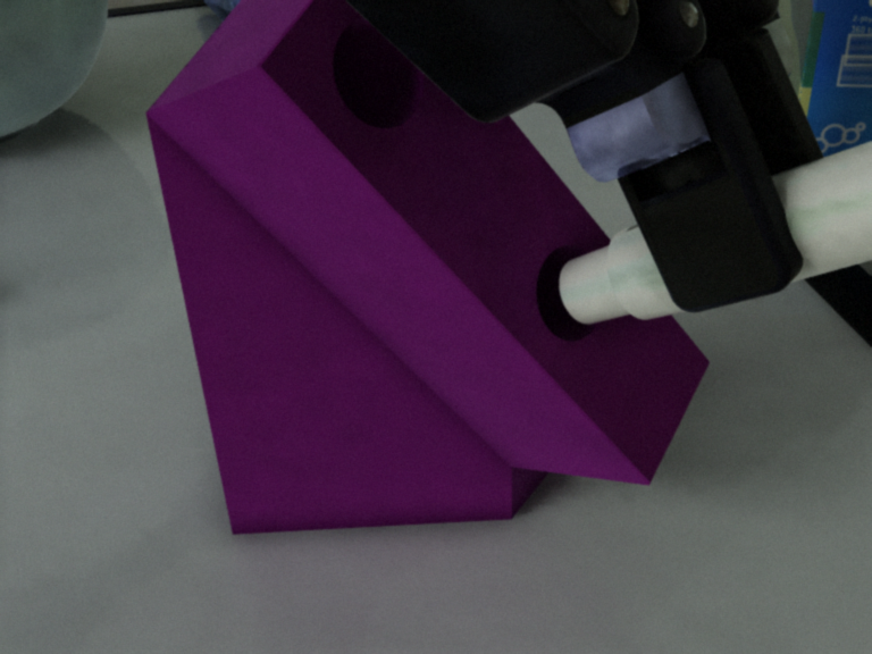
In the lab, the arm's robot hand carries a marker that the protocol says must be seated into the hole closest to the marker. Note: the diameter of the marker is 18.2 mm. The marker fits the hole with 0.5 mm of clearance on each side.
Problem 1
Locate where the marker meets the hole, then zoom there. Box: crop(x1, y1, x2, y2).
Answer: crop(392, 20, 872, 500)
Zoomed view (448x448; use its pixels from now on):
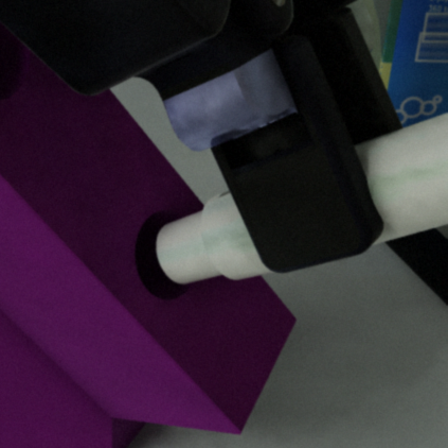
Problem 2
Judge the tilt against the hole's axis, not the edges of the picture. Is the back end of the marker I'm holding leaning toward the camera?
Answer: No.
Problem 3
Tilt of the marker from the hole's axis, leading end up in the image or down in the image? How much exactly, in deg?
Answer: Down, 11.5°
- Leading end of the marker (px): [174, 254]
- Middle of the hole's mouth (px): [167, 255]
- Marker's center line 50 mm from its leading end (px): [392, 186]
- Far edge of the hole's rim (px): [198, 253]
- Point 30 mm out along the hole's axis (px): [280, 249]
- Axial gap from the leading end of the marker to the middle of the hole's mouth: 2.3 mm
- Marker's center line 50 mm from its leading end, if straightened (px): [383, 243]
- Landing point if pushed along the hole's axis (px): [166, 254]
